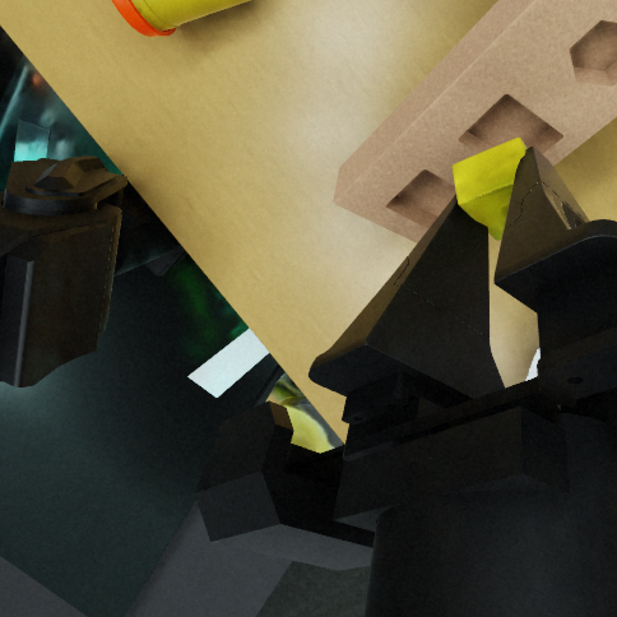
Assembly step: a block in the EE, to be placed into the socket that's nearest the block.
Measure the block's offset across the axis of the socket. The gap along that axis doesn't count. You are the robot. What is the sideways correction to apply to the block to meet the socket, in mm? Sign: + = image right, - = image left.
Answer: +5.8 mm
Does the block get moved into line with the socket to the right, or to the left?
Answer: right
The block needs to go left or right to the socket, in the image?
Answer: Right
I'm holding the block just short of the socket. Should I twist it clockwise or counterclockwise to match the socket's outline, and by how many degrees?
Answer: Counterclockwise, 20 degrees.
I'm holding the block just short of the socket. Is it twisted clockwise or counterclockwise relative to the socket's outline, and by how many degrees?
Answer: Clockwise, 20 degrees.
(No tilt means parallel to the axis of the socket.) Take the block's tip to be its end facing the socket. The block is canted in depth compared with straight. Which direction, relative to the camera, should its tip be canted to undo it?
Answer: Away from the camera
